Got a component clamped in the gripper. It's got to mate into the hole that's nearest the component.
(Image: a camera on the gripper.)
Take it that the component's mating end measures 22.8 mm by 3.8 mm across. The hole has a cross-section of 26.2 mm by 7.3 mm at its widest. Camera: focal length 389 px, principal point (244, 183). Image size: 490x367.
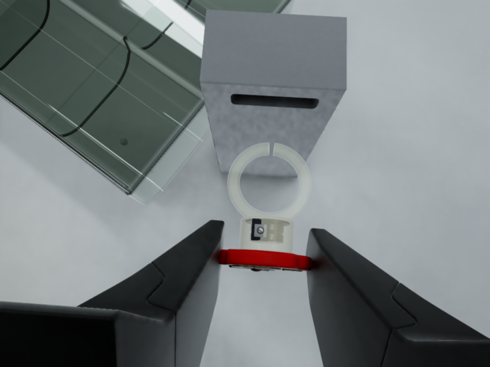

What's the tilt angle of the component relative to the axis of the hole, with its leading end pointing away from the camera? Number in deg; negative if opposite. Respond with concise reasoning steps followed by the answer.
If it were straight, the component would be seen about 71° from end-on
It's seen about 71° from end-on
Its back end leans 71 - 71 = 0°
Answer: 0

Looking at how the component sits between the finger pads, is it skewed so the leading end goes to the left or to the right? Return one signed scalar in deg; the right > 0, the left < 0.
0

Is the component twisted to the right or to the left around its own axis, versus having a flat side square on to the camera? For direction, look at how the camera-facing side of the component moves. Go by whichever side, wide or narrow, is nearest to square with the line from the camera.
right

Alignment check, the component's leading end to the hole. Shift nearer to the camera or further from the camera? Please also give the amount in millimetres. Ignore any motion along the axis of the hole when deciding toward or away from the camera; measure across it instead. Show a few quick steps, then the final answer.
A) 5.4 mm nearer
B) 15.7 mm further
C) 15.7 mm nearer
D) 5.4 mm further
Leading end at (271, 143), hole at (274, 101)
Gap along the axis ≈ 15.2 mm
Pushed straight in, it lands at (274, 93)
Its miss has a component of 8.1 px nearer to the camera
Scale that way ≈ 1.51 px/mm
Offset = 8.1 / 1.51 = 5.4 mm
Answer: D
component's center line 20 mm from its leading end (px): (267, 214)
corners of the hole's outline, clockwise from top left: (230, 93), (320, 98), (315, 109), (231, 104)
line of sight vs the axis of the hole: 65°
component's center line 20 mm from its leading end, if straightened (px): (268, 214)
